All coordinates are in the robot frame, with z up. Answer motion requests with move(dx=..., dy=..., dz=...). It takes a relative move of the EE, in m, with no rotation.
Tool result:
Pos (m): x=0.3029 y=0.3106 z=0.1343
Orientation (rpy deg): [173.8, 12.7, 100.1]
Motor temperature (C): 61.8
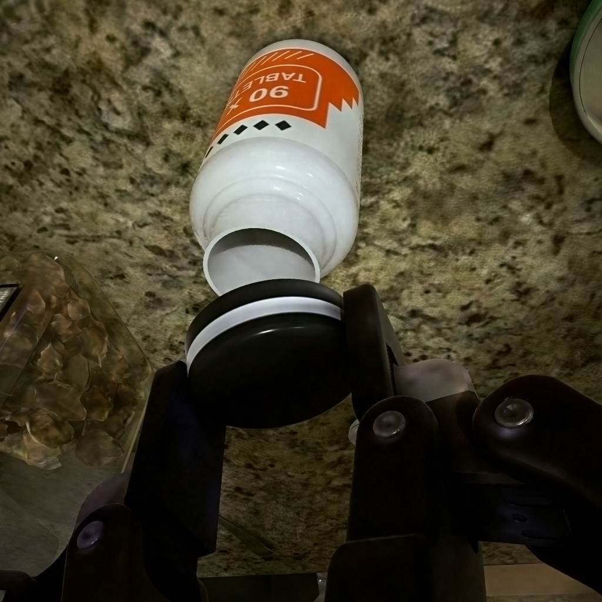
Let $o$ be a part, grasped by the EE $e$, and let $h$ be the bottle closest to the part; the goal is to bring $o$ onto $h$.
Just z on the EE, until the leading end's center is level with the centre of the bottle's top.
move(dx=0.0000, dy=0.0000, dz=-0.0237)
